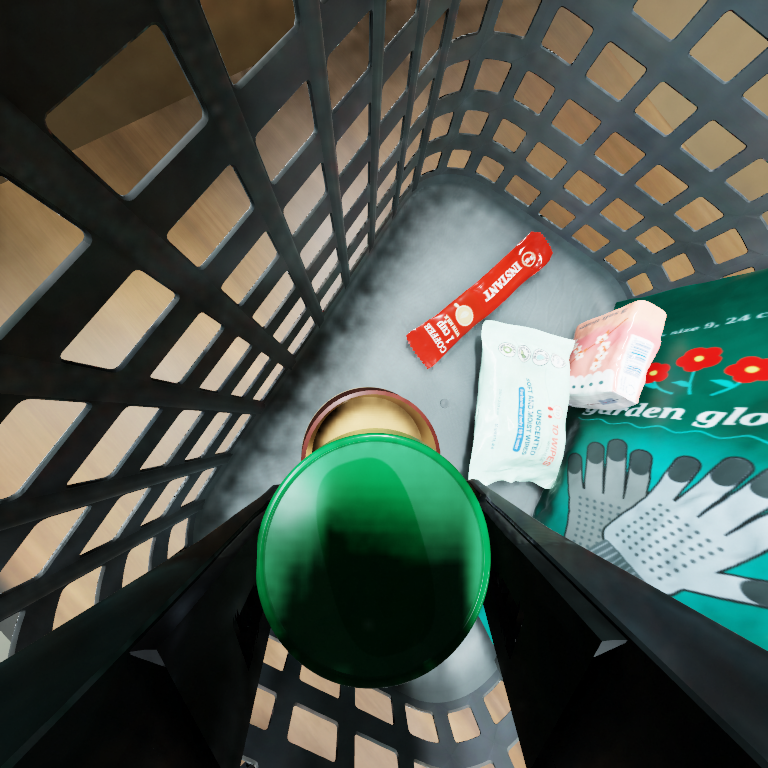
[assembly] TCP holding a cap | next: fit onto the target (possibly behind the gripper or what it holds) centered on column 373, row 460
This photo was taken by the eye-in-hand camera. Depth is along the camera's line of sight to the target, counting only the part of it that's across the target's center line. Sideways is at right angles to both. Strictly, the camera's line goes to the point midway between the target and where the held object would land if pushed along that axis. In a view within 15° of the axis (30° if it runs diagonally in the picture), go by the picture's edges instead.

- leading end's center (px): [375, 521]
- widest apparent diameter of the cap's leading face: 197 px
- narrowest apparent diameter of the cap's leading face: 184 px
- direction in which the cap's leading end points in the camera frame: [-0.03, 0.13, 0.99]
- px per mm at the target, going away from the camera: 2.4
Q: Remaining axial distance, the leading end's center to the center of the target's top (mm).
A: Can't tell exactly from nearly end-on: about 2 to 14 mm. A look from the side would help.
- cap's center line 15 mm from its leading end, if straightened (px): [380, 543]
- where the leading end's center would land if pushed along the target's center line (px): [371, 509]
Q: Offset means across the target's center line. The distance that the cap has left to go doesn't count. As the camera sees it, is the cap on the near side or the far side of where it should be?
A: the far side
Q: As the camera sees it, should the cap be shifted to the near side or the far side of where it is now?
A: the near side
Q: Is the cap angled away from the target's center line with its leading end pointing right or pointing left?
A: right
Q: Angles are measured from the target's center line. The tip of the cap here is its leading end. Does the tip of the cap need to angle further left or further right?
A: Further left
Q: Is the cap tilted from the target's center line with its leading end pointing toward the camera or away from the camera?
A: away
